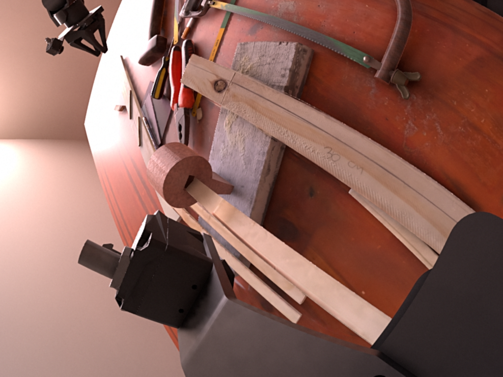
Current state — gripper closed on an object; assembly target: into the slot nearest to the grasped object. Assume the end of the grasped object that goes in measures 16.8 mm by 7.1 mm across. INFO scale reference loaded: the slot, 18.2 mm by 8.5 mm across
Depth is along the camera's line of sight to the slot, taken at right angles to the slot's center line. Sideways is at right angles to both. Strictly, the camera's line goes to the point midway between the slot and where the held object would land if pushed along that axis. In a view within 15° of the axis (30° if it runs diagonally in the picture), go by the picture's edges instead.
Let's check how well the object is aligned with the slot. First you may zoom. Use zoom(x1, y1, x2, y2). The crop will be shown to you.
zoom(160, 130, 260, 230)
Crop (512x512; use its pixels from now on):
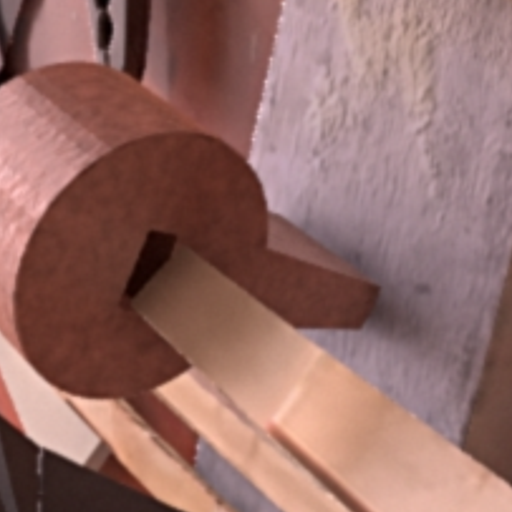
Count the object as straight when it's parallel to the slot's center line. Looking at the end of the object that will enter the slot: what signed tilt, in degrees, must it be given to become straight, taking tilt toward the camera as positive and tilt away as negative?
11°
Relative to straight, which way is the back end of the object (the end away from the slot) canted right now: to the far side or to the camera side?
Camera side
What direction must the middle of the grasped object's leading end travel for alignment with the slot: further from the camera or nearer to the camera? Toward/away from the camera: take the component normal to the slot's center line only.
nearer
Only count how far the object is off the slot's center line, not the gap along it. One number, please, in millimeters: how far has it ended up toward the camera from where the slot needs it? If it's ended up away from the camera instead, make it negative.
-4.3 mm
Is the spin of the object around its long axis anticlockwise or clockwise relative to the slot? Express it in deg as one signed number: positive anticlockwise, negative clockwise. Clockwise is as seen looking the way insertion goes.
-28
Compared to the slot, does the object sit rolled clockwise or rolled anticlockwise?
clockwise
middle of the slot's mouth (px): (148, 272)
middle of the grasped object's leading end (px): (163, 281)
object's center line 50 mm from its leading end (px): (283, 382)
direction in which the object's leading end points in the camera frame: [-0.60, -0.36, 0.72]
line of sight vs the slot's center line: 43°
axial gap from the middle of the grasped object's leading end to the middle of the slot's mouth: 0.6 mm
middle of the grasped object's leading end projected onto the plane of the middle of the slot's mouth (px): (162, 280)
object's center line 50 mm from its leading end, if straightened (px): (311, 407)
